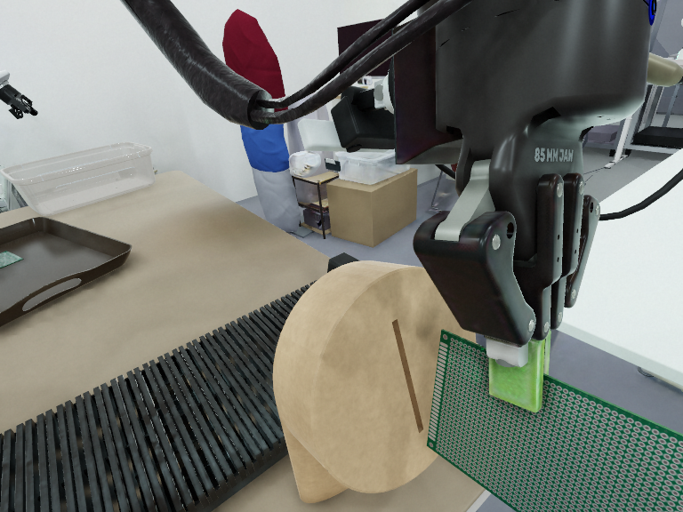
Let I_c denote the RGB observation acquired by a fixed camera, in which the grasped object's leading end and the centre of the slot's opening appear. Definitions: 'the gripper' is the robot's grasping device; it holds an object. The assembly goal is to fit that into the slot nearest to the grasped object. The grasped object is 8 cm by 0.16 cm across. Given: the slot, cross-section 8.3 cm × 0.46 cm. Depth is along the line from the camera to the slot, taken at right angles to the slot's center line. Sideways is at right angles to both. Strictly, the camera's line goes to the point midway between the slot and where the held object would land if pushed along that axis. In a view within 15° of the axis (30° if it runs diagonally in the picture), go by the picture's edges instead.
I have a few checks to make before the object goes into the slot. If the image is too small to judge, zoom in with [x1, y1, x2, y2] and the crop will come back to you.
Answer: [313, 142, 683, 512]
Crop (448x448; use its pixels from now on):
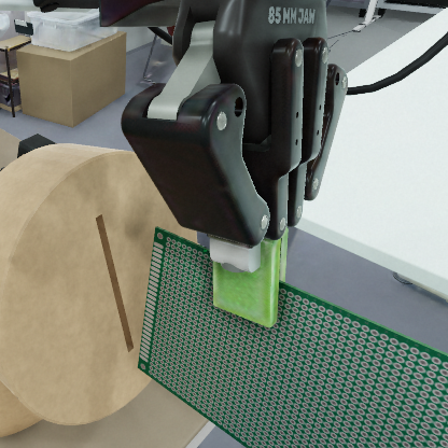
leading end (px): (146, 300)
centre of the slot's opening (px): (115, 286)
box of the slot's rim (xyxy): [95, 213, 133, 352]
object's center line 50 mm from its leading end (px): (250, 361)
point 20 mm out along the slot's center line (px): (145, 300)
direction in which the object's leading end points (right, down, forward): [-0.66, -0.23, 0.71]
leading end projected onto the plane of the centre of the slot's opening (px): (117, 286)
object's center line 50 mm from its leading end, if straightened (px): (245, 348)
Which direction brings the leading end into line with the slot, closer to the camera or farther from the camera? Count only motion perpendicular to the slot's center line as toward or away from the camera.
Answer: closer
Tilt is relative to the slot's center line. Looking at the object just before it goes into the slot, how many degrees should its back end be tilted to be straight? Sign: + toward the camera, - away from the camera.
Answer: +11.3°
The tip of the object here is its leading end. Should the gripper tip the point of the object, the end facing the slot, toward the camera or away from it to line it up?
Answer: Away from it
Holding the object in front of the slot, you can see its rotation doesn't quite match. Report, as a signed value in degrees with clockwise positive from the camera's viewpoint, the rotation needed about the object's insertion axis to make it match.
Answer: -12.7 degrees
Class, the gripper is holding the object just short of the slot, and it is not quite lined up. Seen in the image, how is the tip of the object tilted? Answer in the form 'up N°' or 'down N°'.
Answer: up 4.6°
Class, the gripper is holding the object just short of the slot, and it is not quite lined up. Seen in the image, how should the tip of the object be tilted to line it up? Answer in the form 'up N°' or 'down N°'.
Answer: down 4.6°
